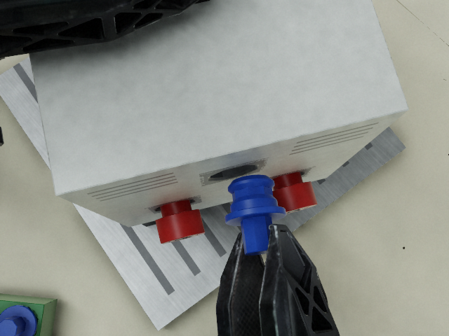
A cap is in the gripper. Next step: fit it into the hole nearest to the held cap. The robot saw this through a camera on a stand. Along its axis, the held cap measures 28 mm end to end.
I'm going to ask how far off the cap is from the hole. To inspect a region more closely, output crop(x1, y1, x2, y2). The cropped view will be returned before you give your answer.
crop(150, 120, 340, 310)
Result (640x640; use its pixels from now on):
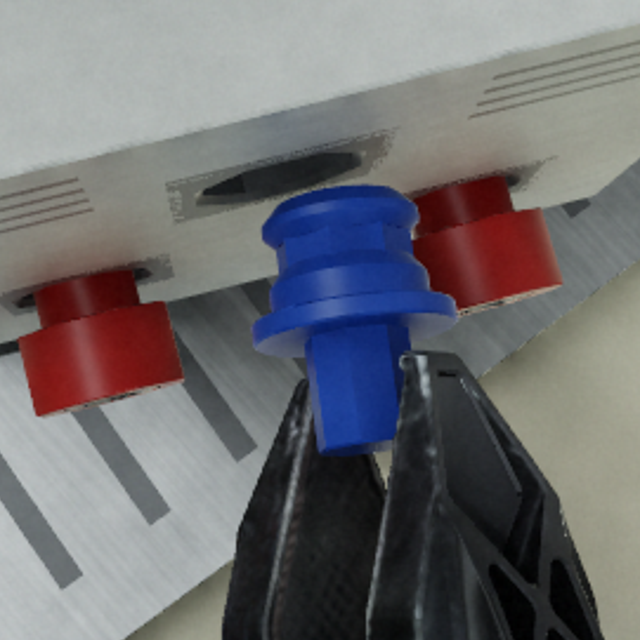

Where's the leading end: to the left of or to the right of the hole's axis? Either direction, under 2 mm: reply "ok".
Right

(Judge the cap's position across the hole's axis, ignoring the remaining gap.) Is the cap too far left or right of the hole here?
right

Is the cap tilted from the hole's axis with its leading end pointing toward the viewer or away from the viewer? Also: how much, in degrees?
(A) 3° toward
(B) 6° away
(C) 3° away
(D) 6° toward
B

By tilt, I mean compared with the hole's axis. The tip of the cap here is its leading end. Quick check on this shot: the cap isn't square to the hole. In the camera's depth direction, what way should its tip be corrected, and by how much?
Toward the camera, 6°

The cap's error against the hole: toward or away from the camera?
Toward

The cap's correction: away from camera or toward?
Away from the camera.

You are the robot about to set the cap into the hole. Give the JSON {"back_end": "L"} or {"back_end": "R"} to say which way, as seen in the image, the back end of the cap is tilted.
{"back_end": "L"}

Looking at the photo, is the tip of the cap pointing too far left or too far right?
It's pointing too far right.

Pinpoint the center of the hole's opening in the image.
[278, 177]

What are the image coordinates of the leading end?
[337, 203]

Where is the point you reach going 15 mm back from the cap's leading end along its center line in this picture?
[355, 331]

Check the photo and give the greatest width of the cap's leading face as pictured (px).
150 px

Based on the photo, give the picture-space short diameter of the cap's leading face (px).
39 px

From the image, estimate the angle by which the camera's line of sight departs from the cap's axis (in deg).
75°

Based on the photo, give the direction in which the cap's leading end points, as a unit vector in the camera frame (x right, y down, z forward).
[-0.12, -0.95, 0.29]

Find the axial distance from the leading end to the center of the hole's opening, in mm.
6.1 mm

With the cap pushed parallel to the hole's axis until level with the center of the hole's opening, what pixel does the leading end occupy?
[323, 153]
